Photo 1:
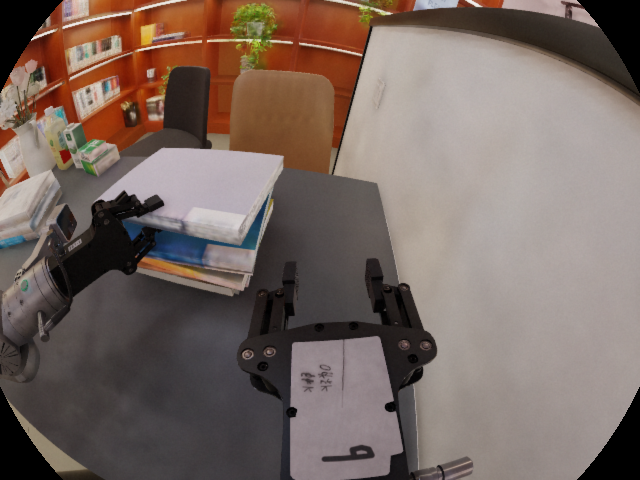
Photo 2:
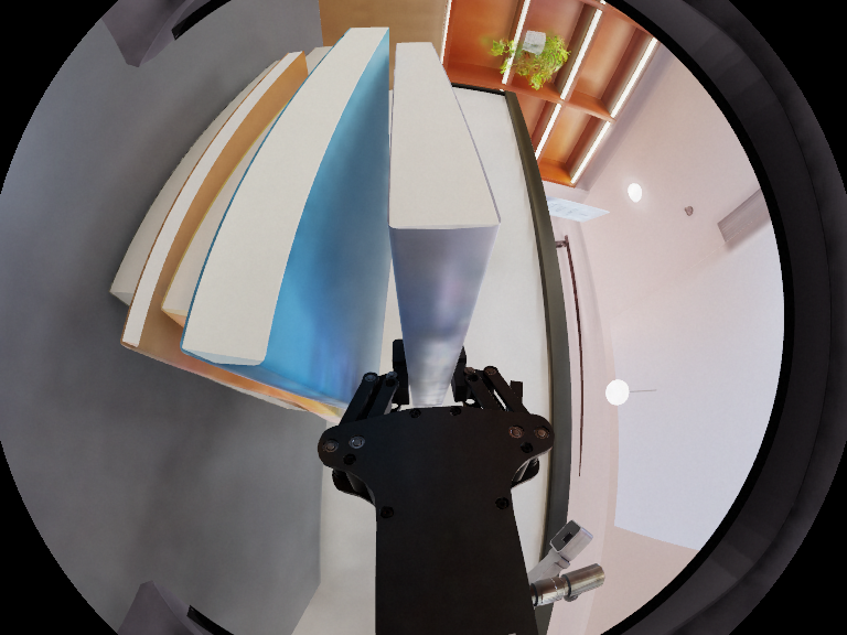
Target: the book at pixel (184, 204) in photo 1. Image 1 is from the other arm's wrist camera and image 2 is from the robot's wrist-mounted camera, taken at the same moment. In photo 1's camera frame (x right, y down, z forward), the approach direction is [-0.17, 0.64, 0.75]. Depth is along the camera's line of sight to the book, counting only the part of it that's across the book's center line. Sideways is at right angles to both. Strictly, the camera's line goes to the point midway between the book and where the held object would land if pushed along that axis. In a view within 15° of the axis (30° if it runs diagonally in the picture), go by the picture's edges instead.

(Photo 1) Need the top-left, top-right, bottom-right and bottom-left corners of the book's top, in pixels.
(148, 167), (274, 177), (251, 266), (95, 239)
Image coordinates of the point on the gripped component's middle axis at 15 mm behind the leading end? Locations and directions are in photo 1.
(186, 178)
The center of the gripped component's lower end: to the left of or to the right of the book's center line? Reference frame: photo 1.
right
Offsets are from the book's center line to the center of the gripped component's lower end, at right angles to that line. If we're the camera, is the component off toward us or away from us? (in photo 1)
away from us
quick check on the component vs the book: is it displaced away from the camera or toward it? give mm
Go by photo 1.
away from the camera, 8 mm
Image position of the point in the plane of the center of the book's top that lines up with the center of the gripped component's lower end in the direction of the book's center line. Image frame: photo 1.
(191, 198)
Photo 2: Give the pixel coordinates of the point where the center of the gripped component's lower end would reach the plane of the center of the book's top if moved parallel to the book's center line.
(377, 253)
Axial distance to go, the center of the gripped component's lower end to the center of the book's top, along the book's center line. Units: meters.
0.017 m
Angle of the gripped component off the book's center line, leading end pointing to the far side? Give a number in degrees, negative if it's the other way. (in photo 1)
-7.2
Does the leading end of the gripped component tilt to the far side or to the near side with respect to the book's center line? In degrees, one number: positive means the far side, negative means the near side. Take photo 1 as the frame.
-7.2
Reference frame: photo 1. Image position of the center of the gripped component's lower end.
(188, 188)
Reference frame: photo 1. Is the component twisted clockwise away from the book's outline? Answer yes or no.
Yes
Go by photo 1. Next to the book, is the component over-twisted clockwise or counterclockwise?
clockwise
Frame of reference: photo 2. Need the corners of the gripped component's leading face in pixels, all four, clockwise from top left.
(396, 42), (407, 260), (414, 418), (387, 228)
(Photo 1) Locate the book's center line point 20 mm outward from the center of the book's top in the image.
(181, 193)
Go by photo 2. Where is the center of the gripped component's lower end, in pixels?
(404, 255)
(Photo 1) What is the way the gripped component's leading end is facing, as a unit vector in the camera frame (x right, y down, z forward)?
[-0.11, 0.73, 0.68]
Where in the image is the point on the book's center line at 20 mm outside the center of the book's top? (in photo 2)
(407, 270)
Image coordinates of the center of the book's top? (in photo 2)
(374, 268)
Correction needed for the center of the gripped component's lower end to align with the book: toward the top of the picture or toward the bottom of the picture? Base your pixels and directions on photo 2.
down
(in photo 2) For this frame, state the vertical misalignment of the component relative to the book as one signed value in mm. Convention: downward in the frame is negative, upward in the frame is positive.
+9 mm
